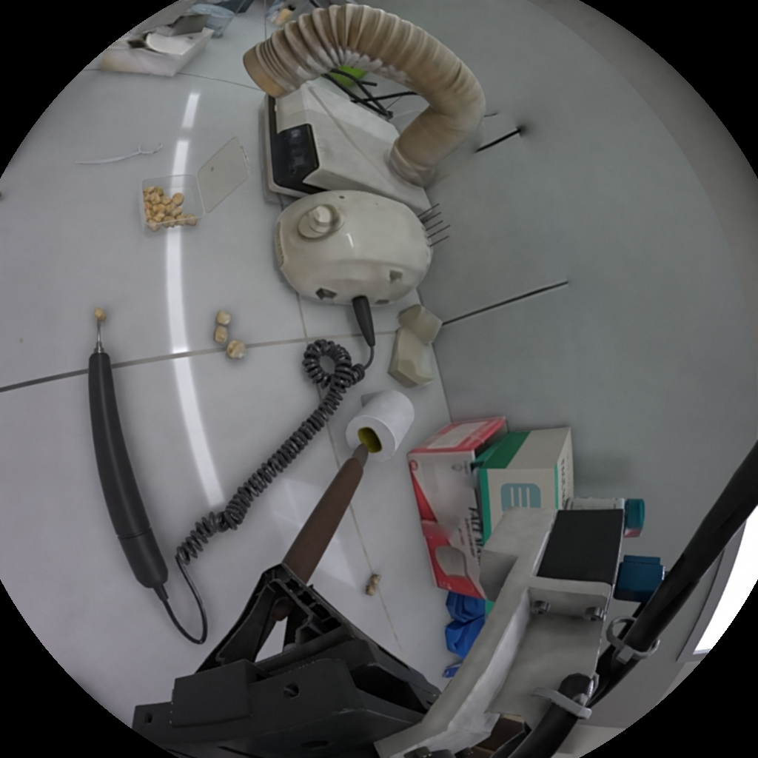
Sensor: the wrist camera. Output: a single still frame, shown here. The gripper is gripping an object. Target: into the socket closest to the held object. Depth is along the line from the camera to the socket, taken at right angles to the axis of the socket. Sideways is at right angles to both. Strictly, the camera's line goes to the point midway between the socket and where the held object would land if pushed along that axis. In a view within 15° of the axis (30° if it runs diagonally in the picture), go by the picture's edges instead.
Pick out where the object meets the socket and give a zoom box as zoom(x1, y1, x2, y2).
zoom(290, 420, 400, 530)
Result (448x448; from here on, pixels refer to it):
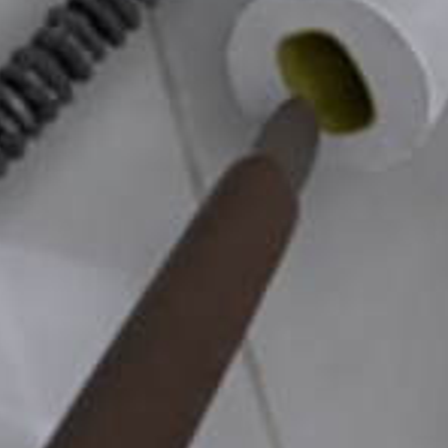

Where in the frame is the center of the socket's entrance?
(326, 83)

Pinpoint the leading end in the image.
(309, 110)

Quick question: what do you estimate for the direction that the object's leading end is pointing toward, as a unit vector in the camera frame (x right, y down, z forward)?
[0.27, -0.37, 0.89]

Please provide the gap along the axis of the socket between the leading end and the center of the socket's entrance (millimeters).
2.3

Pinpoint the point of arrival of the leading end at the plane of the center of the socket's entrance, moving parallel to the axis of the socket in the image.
(314, 104)

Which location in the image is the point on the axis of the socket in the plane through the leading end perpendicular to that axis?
(321, 89)

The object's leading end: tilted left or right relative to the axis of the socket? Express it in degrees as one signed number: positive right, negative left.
-5

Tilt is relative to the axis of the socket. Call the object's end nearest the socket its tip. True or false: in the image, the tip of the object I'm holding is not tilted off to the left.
False

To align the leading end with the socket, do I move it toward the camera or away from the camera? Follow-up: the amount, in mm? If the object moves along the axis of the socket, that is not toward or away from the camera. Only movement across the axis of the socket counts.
6.3 mm toward

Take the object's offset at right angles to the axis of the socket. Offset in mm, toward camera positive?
-6.3 mm
